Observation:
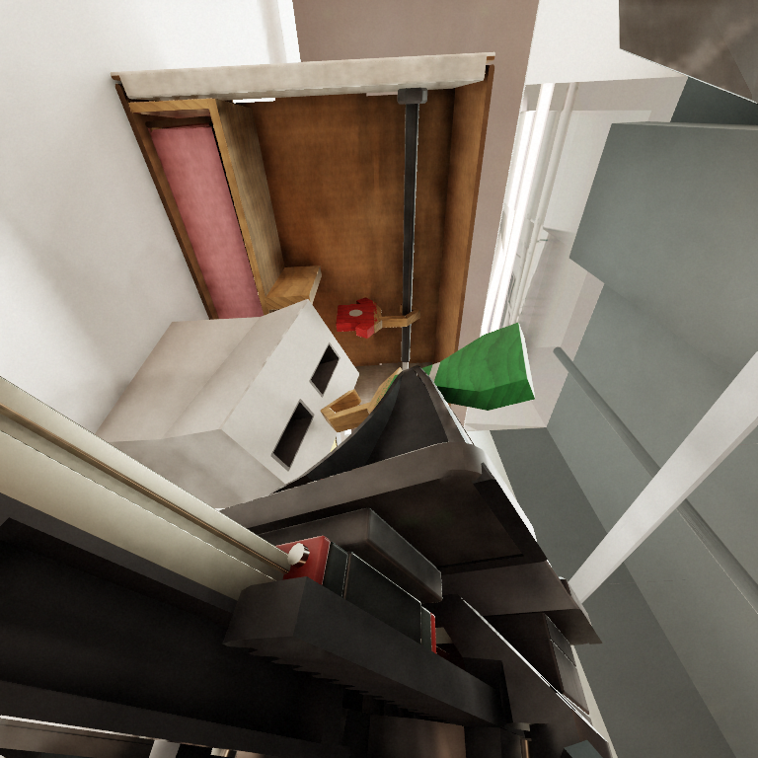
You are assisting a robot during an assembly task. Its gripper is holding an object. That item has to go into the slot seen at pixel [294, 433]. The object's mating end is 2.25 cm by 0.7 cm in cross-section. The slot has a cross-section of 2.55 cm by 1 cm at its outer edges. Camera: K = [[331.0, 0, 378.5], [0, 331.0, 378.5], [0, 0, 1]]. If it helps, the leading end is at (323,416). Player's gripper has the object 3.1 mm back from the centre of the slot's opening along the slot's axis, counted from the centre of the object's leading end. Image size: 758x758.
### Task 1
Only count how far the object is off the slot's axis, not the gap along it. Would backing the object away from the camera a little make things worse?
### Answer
Yes
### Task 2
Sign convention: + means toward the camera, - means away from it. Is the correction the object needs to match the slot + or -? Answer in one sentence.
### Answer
The correction is +.
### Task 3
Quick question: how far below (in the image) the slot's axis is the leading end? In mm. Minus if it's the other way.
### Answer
-5.1
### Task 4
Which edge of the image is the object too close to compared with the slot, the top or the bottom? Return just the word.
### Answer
top
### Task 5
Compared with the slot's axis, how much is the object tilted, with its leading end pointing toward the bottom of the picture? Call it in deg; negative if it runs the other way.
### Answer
+6
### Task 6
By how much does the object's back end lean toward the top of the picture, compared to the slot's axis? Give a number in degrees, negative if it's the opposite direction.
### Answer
+6
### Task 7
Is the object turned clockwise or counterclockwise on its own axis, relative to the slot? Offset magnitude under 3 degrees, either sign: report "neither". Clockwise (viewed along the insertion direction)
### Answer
Clockwise
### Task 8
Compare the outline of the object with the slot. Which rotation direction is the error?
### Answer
Clockwise
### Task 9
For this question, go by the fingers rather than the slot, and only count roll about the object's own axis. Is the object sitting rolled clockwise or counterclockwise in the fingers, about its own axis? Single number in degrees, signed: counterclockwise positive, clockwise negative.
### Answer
-15
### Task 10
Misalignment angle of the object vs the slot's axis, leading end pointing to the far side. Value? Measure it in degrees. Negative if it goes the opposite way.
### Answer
+1
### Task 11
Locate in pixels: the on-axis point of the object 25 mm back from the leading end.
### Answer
(370,402)
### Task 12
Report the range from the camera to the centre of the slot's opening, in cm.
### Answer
13.9 cm
